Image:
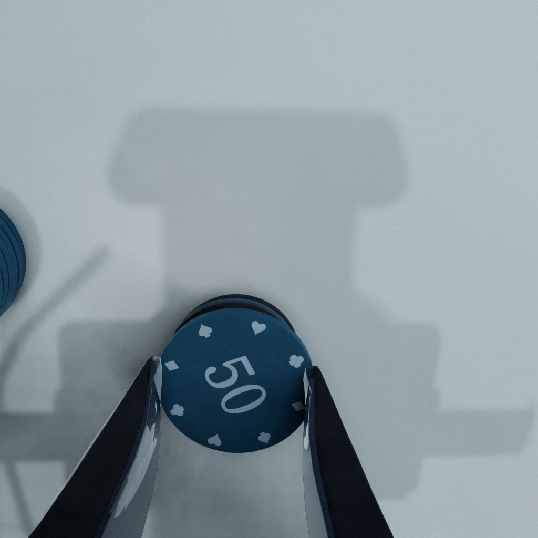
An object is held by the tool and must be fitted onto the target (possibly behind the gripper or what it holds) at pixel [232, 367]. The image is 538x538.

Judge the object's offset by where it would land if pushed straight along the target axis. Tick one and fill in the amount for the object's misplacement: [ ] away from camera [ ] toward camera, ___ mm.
Toward camera, 5.3 mm

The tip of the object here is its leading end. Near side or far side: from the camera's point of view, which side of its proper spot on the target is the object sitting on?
Near side

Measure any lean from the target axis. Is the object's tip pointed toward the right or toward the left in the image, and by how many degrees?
Toward the right, 5°

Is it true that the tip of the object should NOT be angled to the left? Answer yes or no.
no

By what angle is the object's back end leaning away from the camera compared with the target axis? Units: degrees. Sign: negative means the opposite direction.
5

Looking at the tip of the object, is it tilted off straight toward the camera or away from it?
Toward

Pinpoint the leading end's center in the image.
(236, 379)

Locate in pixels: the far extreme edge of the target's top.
(233, 429)

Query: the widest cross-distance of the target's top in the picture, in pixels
136

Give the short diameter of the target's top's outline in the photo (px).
125

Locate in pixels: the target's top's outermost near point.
(231, 302)

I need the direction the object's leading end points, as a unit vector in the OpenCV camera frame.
[0.02, -0.31, 0.95]

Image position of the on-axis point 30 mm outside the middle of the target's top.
(232, 420)
